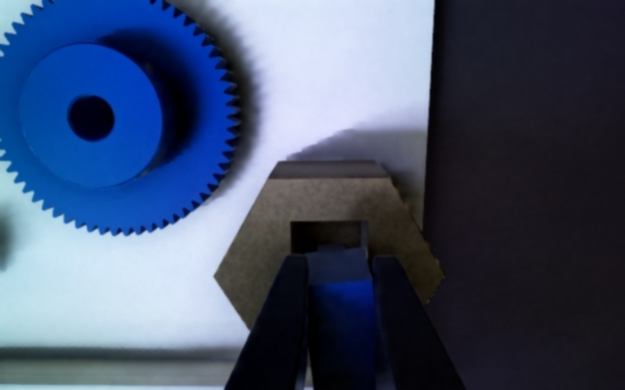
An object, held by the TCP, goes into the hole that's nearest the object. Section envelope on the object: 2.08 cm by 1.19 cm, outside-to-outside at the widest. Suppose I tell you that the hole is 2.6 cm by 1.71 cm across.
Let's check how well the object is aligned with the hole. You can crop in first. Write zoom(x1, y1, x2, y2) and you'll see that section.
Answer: zoom(270, 170, 490, 390)
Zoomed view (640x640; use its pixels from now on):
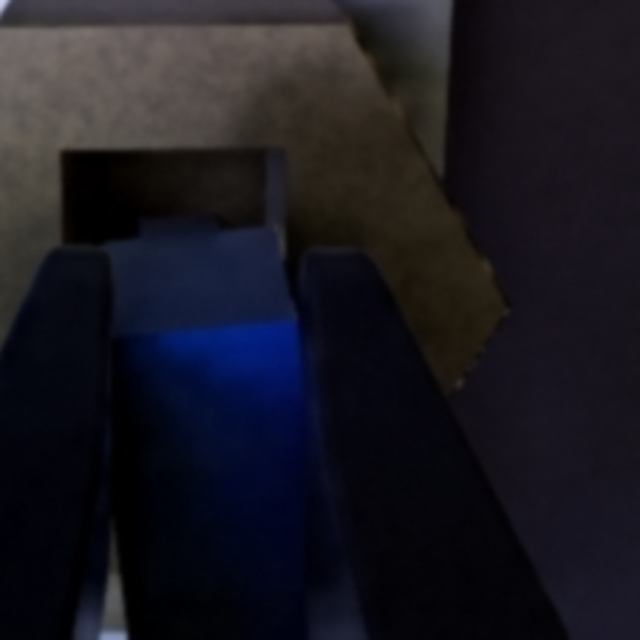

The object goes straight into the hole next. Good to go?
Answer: Not yet. Roll the object 6° clockwise, as seen from its tail end. Shift the object 2.2 mm left. Then slide it straight in.
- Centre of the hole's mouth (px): [173, 310]
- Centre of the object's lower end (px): [202, 314]
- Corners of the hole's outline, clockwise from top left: [60, 149], [286, 147], [282, 464], [66, 466]
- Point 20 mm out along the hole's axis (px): [182, 427]
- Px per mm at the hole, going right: 12.9
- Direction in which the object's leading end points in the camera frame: [0.04, -0.23, 0.97]
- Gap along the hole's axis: 0.7 mm
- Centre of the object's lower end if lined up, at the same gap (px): [173, 314]
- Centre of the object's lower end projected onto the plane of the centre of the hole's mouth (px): [201, 311]
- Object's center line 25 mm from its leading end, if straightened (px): [222, 471]
